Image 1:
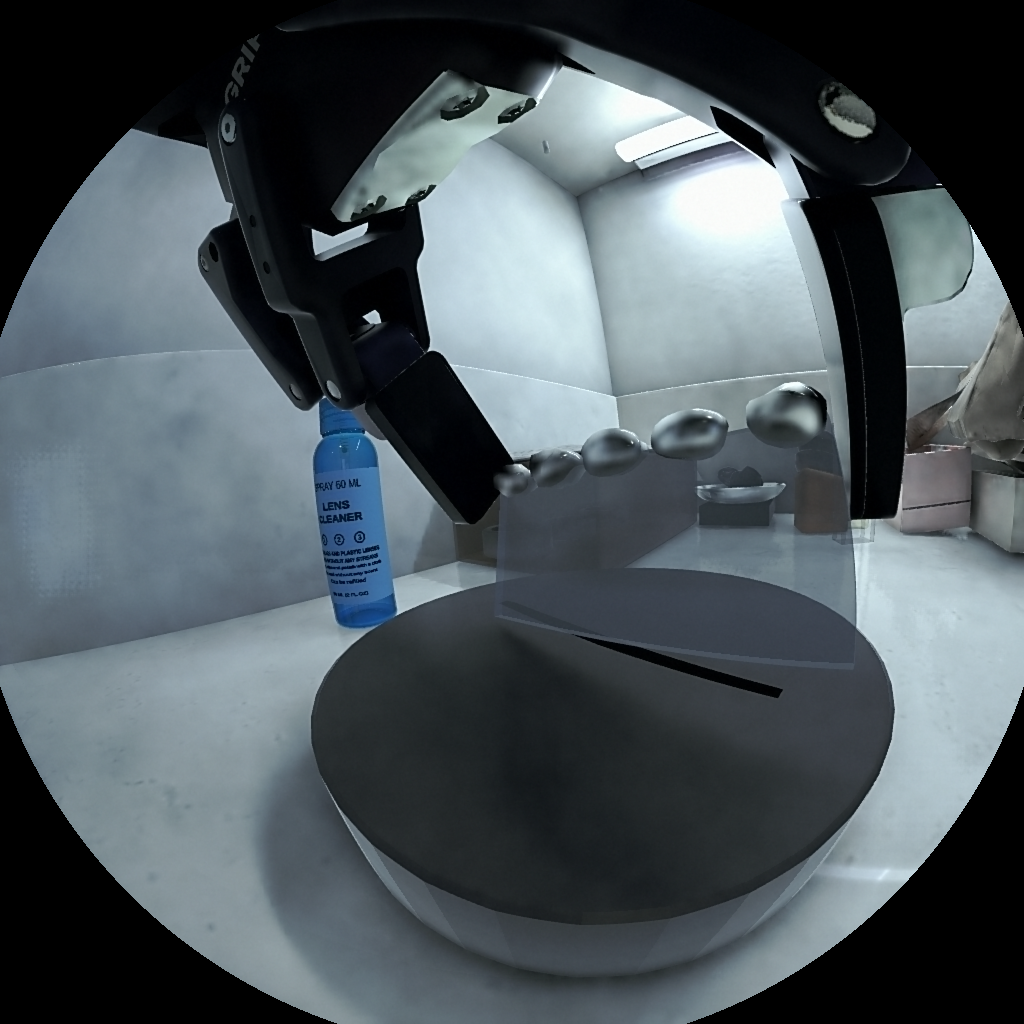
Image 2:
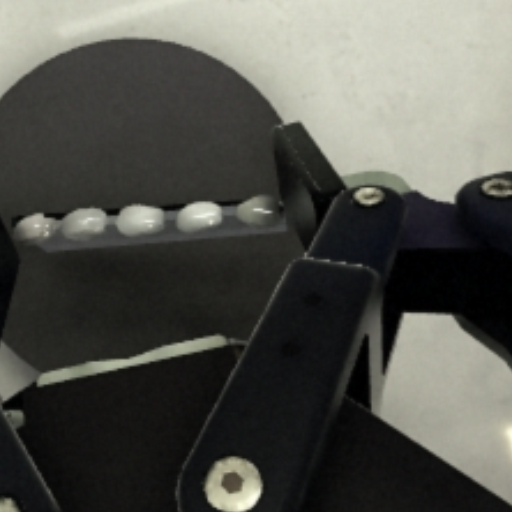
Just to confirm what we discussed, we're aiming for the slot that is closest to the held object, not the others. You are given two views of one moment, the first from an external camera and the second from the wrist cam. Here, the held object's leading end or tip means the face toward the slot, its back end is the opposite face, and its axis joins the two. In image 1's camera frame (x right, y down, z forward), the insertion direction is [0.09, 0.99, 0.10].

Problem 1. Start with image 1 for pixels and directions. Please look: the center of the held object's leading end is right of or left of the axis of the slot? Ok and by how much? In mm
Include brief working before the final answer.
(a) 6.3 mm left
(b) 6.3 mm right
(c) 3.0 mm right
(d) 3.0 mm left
Leading end at (619, 642), slot at (603, 640)
Gap along the axis ≈ 6.6 mm
Pushed straight in, it lands at (618, 675)
Its miss has a component of 15.2 px right
Scale that way ≈ 5.13 px/mm
Offset = 15.2 / 5.13 = 3.0 mm
Final answer: c
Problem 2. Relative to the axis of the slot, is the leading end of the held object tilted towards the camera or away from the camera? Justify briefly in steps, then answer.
If it were straight, the held object would be seen about 63° from end-on
It's seen about 74° from end-on
Its back end leans 74 - 63 = 11° away from the camera, so its leading end points towards the camera
Final answer: Towards
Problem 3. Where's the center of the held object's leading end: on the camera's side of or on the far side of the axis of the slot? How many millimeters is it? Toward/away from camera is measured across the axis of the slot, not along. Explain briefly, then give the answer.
Leading end at (619, 642), slot at (603, 640)
Gap along the axis ≈ 6.6 mm
Pushed straight in, it lands at (618, 675)
Its miss has a component of 35.1 px towards the camera
Scale that way ≈ 2.45 px/mm
Offset = 35.1 / 2.45 = 14.3 mm
Final answer: Camera's side, 14.3 mm
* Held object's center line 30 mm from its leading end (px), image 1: (611, 465)
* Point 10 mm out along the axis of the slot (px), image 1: (603, 596)
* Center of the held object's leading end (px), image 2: (160, 239)
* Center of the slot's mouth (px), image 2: (124, 214)
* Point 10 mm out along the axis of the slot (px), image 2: (120, 212)
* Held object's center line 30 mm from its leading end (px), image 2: (138, 220)
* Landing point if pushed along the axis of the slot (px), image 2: (162, 239)
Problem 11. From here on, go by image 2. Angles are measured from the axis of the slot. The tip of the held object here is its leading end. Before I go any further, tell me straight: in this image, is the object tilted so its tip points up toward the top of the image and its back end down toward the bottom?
No
